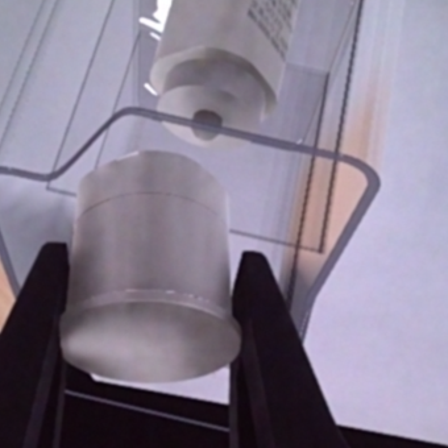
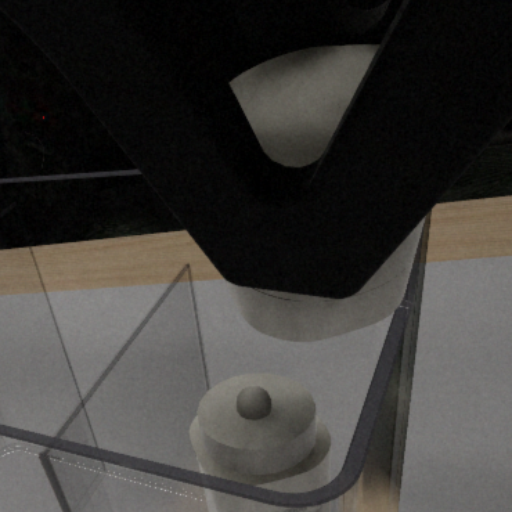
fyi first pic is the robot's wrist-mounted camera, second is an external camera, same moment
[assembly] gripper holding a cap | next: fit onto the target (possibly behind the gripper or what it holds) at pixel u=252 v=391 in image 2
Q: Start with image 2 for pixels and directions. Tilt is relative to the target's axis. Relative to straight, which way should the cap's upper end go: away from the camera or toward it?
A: Its upper end should go away from the camera.

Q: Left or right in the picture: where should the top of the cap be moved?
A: Left

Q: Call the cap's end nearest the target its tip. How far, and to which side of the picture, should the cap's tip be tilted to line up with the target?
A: 4° to the right

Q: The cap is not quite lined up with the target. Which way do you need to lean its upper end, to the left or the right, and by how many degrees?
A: To the left, 4°

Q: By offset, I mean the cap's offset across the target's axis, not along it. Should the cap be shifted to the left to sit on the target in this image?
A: Yes
